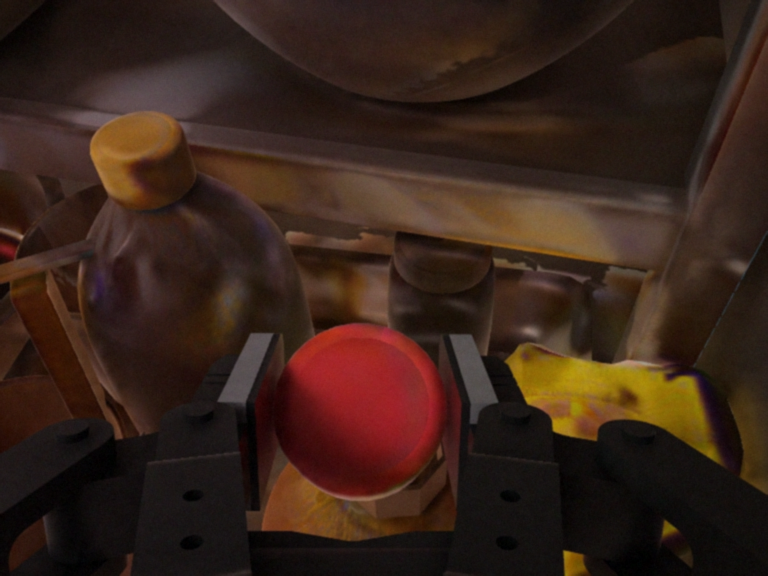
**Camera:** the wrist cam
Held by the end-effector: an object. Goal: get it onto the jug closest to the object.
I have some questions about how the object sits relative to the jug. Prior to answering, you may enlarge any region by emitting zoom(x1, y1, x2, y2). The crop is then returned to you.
zoom(200, 256, 520, 576)
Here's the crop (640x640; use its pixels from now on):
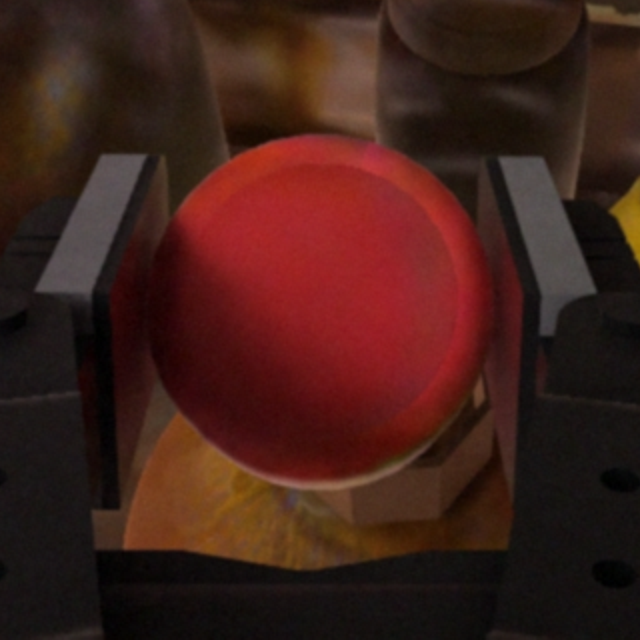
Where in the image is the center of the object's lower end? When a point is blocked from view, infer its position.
[322, 329]
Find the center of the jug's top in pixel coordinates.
[386, 370]
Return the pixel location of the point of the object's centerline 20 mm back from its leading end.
[322, 300]
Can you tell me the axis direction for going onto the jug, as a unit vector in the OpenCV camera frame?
[0.03, 0.65, 0.76]
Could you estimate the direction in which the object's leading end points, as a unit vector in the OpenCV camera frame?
[-0.03, 0.33, 0.94]
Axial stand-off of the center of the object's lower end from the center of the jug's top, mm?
25.6 mm
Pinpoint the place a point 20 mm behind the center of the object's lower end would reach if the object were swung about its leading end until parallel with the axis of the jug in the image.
[311, 232]
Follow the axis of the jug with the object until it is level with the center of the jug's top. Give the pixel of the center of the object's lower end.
[333, 429]
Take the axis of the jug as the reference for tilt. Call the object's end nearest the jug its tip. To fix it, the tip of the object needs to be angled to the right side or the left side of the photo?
It needs to be angled to the right side.
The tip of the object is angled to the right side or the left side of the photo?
It is angled to the left side.
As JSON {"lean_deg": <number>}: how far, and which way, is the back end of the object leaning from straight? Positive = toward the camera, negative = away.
{"lean_deg": 22}
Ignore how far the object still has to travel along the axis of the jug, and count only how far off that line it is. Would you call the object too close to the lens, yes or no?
Yes
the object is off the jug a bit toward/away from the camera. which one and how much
toward, 7.7 mm
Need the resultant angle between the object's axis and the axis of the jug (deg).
22°
